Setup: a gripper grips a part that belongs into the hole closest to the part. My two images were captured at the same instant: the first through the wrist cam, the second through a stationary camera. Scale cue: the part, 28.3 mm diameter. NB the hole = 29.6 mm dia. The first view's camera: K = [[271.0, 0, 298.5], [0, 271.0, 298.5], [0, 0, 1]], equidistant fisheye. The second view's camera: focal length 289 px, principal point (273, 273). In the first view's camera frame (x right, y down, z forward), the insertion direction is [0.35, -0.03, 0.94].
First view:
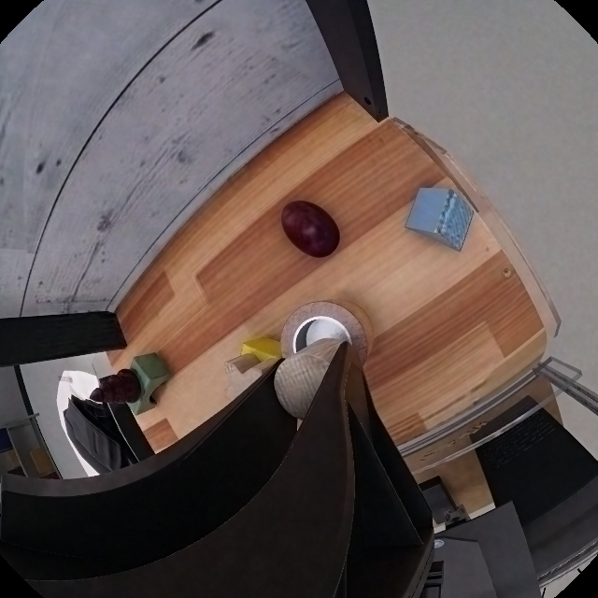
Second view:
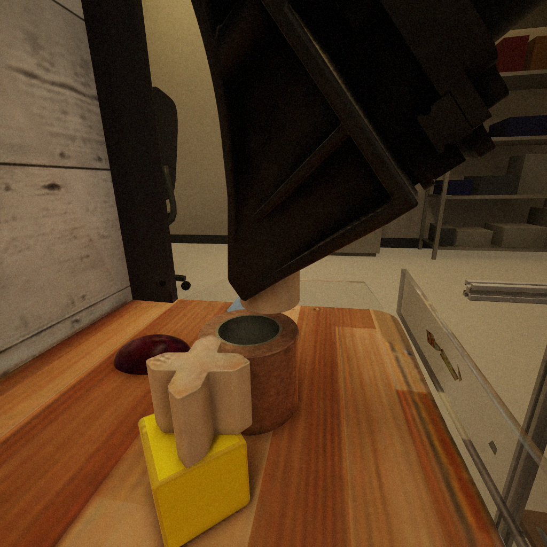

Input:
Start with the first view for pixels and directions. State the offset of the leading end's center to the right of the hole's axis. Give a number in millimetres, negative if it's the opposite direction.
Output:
9

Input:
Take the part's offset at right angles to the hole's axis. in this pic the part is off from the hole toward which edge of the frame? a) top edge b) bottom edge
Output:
b

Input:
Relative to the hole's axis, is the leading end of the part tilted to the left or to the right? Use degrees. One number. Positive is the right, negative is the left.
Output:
4

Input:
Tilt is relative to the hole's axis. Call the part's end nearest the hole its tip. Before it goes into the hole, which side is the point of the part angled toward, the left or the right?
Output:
It's angled toward the right.

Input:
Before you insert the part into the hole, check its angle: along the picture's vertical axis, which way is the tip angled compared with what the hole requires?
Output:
Up
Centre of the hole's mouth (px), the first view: (321, 346)
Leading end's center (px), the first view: (331, 366)
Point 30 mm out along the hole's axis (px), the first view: (302, 360)
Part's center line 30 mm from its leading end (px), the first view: (306, 389)
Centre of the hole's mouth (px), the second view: (249, 328)
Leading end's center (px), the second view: (270, 300)
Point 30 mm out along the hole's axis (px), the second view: (246, 269)
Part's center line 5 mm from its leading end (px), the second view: (269, 290)
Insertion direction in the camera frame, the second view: [0.01, 0.95, 0.30]
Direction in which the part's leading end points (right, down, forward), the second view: [0.03, 0.93, 0.36]
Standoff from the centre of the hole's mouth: 14 mm
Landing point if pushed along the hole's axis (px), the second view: (270, 326)
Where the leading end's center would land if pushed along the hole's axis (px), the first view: (337, 359)
